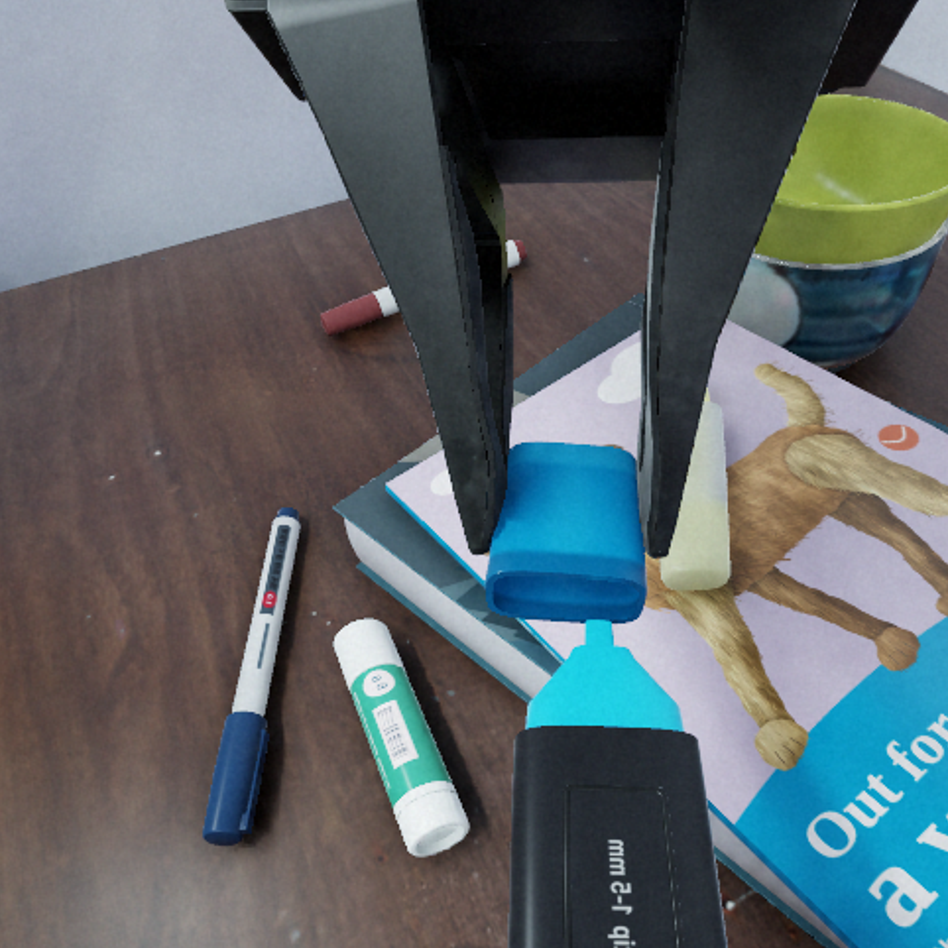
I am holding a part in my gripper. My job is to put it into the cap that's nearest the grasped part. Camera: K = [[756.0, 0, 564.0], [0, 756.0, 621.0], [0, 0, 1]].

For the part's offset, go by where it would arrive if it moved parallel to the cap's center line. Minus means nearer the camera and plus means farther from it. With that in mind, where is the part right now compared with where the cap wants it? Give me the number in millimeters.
+4 mm
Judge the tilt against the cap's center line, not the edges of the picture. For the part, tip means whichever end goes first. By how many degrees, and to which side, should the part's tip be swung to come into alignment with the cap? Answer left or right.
3 degrees, right
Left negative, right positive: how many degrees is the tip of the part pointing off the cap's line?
-3°
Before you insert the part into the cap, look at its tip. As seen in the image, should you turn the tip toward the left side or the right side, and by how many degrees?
The right side, 3 degrees
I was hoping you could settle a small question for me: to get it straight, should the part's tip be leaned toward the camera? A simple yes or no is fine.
Yes
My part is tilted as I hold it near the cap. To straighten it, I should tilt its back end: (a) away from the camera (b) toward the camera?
a
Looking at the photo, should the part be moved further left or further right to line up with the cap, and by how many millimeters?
Further left, 6 mm
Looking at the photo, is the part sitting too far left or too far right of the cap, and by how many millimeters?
Too far right, 6 mm
